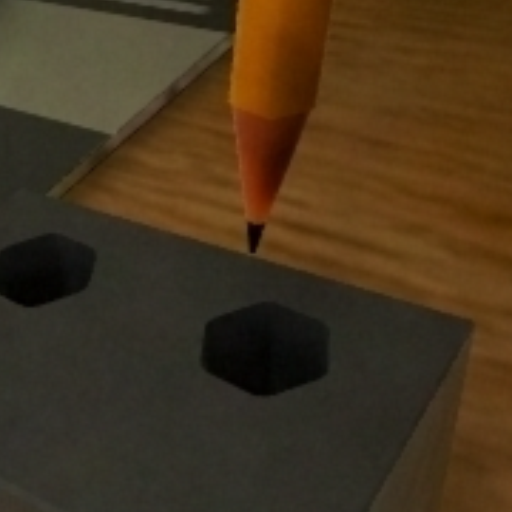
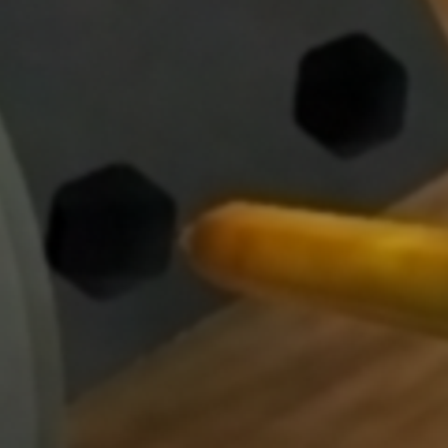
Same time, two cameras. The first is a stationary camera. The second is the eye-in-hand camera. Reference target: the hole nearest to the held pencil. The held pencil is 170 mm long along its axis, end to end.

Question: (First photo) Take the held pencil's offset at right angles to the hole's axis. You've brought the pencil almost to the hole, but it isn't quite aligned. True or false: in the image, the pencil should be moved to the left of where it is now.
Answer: False

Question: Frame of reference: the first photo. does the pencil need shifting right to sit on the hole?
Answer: yes

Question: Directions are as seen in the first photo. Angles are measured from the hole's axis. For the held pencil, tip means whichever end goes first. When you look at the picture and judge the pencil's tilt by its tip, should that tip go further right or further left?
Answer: The tip should go further right.

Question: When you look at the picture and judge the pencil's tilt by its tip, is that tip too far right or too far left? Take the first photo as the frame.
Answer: The tip is too far left.

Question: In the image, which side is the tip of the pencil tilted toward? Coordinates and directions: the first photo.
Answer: Left

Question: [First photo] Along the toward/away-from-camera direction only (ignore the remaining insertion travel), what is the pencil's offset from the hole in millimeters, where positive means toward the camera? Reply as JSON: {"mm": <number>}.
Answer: {"mm": -3.0}

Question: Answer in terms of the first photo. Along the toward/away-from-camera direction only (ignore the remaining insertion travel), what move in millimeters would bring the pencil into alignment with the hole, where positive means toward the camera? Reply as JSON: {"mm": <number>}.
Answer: {"mm": 3.0}

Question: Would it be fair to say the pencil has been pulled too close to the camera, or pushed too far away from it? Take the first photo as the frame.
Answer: pushed
